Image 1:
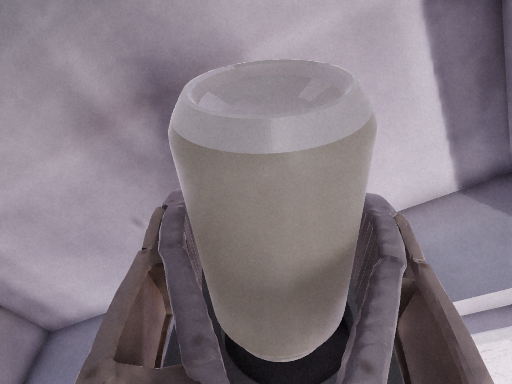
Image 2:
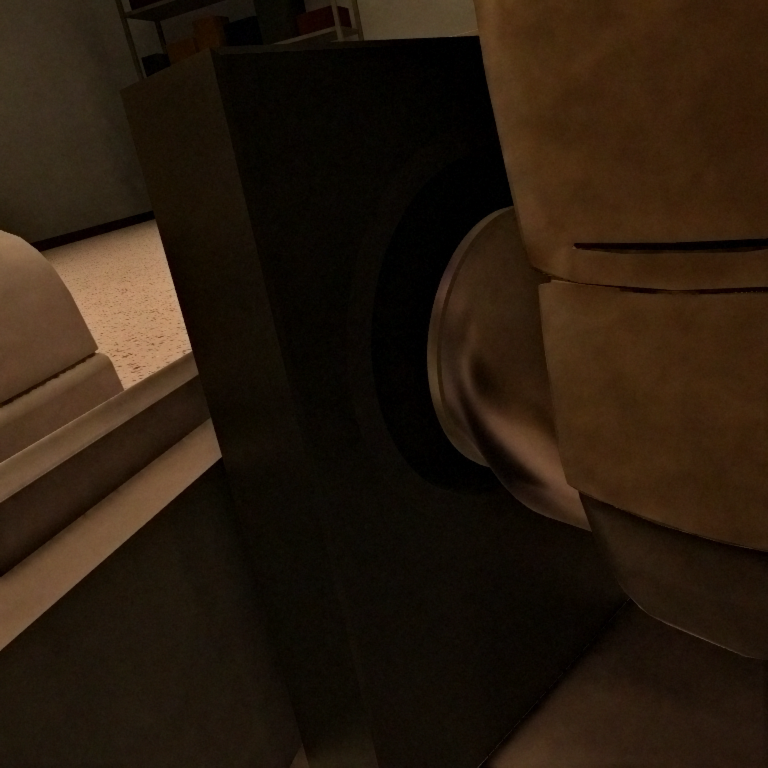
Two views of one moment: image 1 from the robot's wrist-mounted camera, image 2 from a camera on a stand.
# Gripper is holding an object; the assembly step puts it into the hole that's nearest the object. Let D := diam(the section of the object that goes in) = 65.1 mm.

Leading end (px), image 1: (278, 310)
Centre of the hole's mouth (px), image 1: (285, 316)
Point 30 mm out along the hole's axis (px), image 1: (285, 283)
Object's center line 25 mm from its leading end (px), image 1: (277, 281)
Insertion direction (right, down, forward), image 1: [0.07, 0.78, 0.62]
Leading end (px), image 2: (512, 338)
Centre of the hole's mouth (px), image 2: (496, 329)
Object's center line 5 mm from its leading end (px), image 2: (532, 341)
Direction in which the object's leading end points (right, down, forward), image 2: [-0.69, -0.15, 0.71]
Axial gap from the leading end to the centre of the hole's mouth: 1 mm
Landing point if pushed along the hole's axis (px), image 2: (508, 338)
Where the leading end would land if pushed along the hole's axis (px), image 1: (278, 311)
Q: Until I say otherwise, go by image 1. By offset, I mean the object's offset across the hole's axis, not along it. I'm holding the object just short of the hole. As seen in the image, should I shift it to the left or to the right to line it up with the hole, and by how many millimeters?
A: To the right, 4 mm
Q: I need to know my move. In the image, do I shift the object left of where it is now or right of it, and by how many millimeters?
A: Right of it, 4 mm
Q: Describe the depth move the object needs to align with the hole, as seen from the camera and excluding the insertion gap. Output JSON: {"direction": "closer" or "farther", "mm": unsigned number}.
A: {"direction": "closer", "mm": 3}
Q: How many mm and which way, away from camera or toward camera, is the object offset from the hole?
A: 3 mm away from the camera.
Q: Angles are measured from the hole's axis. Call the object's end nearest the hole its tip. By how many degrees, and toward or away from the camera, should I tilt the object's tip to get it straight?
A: 2 degrees, away from the camera.
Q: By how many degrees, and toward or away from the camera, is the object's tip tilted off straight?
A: 2 degrees, toward the camera.
